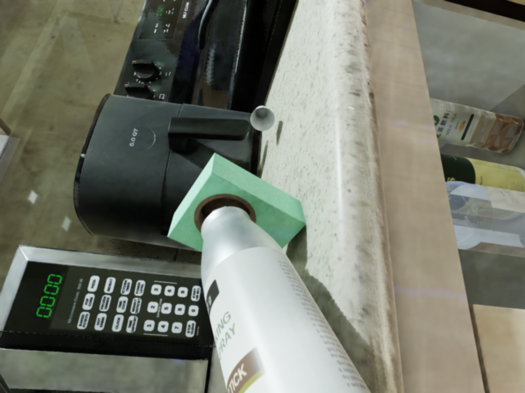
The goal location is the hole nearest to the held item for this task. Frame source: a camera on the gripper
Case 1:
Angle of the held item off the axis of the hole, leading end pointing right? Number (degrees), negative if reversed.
-16
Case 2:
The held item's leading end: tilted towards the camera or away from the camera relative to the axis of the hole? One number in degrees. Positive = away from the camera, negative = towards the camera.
+5
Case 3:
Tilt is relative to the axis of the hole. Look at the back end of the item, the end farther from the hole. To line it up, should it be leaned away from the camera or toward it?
Away
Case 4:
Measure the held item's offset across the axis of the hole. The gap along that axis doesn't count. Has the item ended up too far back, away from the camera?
No
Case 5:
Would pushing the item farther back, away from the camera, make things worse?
No
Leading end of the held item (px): (223, 220)
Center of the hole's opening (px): (225, 219)
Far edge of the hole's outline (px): (223, 239)
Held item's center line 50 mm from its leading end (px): (241, 265)
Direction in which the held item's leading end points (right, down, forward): [-0.32, -0.48, 0.82]
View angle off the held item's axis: 36°
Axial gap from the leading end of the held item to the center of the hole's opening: 9 mm
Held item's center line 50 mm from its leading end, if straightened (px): (218, 271)
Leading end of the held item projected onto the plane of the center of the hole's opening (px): (223, 213)
